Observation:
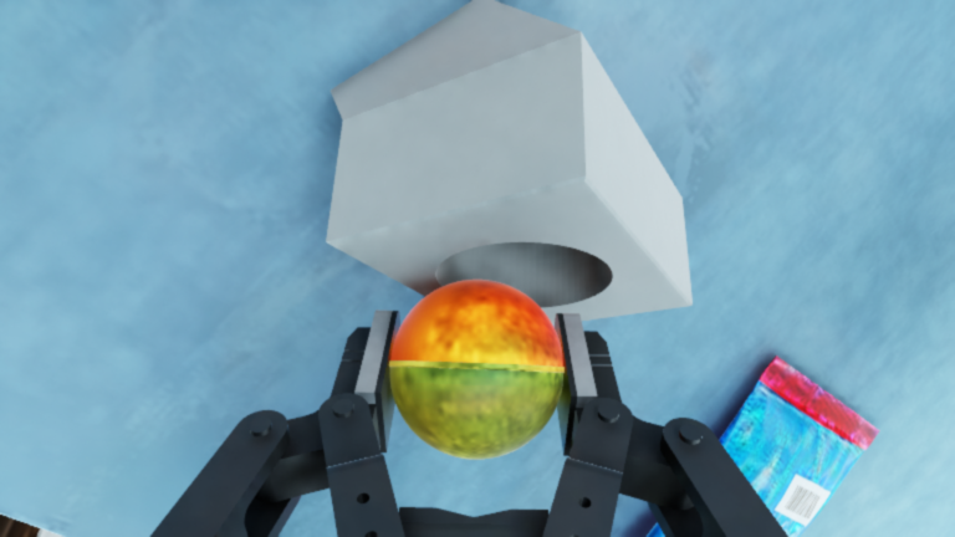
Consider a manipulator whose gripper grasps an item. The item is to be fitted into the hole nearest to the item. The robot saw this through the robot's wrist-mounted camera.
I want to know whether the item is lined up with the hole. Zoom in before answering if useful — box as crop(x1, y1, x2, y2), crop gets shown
crop(310, 47, 800, 537)
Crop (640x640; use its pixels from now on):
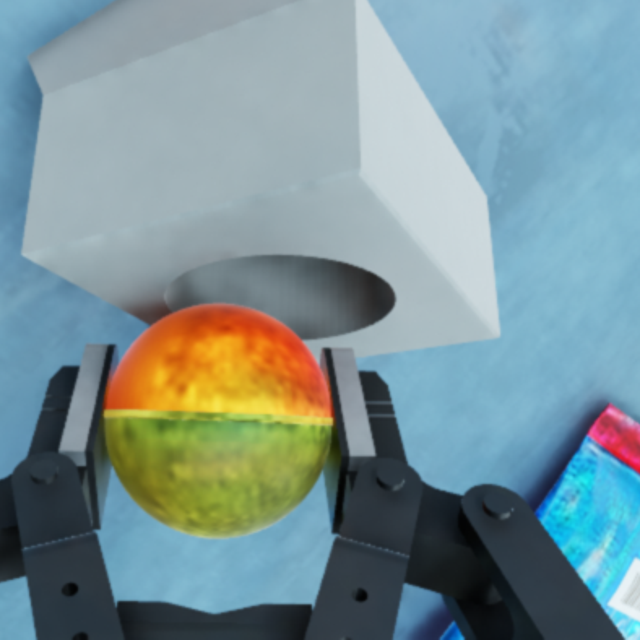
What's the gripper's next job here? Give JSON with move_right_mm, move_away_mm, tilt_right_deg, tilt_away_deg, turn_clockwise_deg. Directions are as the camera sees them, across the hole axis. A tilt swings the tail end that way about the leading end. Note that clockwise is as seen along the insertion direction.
{"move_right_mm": 12.5, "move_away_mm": 3.0, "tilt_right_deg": 0, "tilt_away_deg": -13, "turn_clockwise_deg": 0}
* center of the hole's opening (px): (279, 303)
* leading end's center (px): (222, 304)
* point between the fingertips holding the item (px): (218, 388)
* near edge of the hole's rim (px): (284, 254)
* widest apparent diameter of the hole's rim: 230 px
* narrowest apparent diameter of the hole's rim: 86 px
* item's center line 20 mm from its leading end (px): (219, 396)
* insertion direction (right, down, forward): [0.04, -0.92, 0.39]
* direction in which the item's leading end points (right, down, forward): [0.04, -0.99, 0.16]
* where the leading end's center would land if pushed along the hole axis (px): (222, 296)
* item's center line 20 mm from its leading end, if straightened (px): (219, 393)
